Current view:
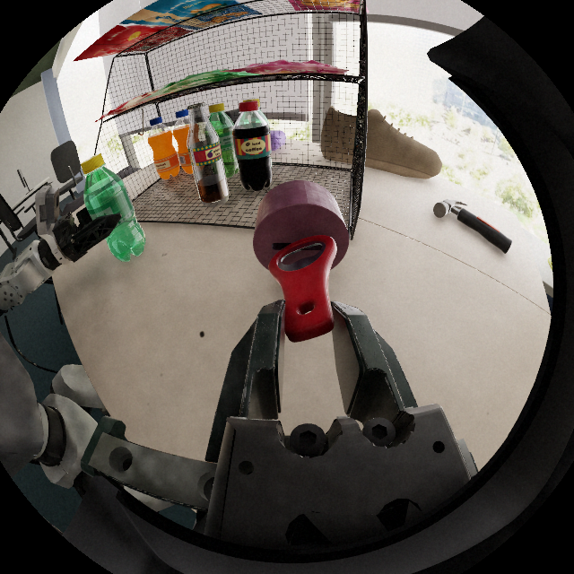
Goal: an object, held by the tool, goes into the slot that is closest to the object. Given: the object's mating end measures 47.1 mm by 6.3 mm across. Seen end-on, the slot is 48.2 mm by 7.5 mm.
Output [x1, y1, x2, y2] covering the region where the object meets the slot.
[90, 190, 370, 470]
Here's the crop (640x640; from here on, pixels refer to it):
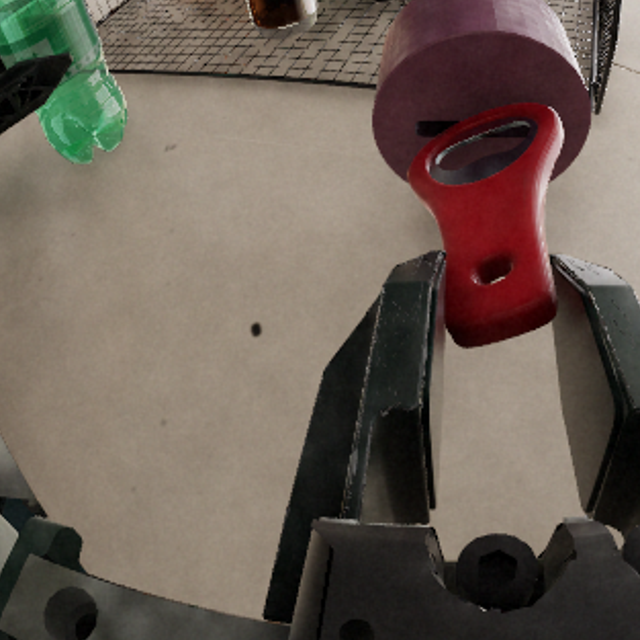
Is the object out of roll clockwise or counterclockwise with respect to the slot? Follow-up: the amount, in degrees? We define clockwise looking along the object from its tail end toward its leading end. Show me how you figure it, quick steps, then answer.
Across its leading end, its midline runs from (457, 128) to (503, 110)
Matched to the slot, that would run from (455, 118) to (505, 119)
So it's rolled about 25° counterclockwise
So: counterclockwise, 25°
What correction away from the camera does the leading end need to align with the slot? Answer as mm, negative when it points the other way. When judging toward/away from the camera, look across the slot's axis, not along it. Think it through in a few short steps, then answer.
Leading end at (480, 119), slot at (483, 129)
Gap along the axis ≈ 7.7 mm
Pushed straight in, it lands at (478, 105)
Its miss has a component of 24.0 px toward the camera
Scale that way ≈ 2.27 px/mm
Offset = 24.0 / 2.27 = 10.6 mm
So: 10.6
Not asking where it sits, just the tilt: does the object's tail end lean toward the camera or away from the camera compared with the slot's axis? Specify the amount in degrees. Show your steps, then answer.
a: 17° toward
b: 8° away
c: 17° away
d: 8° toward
If it were straight, the object would be seen about 38° from end-on
It's seen about 21° from end-on
Its tail end leans 38 - 21 = 17° toward the camera, so its leading end points away from the camera
So: a
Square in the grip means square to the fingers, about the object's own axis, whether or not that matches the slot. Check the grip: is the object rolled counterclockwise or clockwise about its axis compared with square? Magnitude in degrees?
counterclockwise, 22°
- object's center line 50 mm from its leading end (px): (488, 193)
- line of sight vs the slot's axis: 39°
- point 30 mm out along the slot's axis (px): (489, 189)
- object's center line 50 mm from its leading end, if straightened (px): (491, 237)
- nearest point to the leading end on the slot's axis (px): (484, 143)
